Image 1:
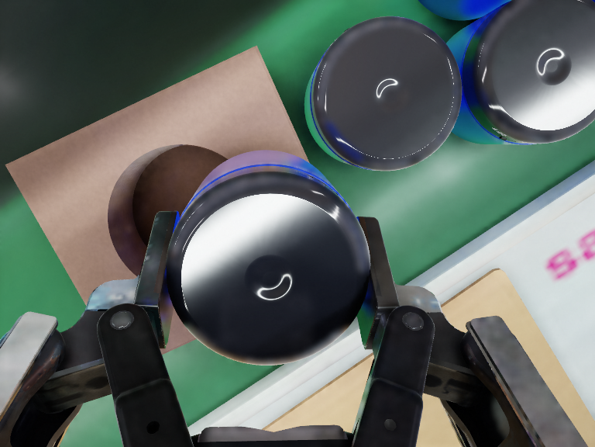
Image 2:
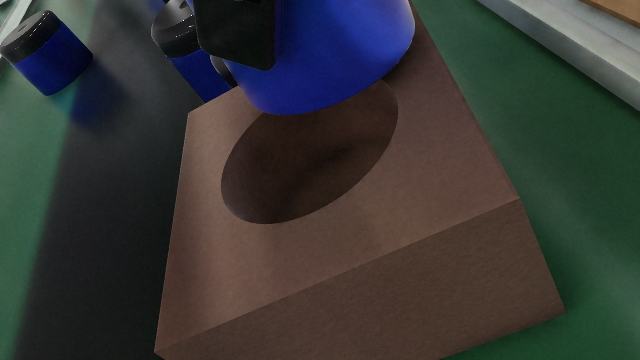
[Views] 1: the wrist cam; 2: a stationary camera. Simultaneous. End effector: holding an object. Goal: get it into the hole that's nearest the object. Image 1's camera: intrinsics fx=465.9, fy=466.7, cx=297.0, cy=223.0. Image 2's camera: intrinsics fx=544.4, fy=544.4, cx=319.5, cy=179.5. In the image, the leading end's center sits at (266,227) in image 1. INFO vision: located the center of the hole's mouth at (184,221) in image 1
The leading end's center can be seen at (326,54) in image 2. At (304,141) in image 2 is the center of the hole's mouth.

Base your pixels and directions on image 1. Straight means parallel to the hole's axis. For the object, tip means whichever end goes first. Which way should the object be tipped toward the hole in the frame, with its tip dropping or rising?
dropping
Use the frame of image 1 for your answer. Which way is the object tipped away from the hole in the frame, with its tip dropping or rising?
rising
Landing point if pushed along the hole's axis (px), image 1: (266,224)
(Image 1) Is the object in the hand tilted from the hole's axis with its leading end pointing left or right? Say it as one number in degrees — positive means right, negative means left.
-2
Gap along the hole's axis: 0.7 cm
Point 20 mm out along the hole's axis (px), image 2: (268,93)
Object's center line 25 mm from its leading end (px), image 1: (268,247)
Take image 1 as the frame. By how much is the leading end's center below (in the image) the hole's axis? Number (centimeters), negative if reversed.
+0.1
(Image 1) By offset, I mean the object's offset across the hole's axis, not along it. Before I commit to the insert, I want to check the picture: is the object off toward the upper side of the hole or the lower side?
It's off toward the lower side in the picture.
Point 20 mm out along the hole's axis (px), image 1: (174,230)
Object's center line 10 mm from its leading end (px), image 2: (314,28)
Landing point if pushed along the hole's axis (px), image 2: (336,70)
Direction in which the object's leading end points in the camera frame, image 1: [-0.08, -0.26, 0.96]
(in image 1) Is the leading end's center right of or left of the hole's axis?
Right
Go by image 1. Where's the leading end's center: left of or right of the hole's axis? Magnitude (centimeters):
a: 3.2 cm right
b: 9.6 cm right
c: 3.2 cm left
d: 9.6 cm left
a
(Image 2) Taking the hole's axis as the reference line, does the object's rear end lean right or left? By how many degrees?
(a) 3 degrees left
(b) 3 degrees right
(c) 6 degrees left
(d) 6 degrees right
d
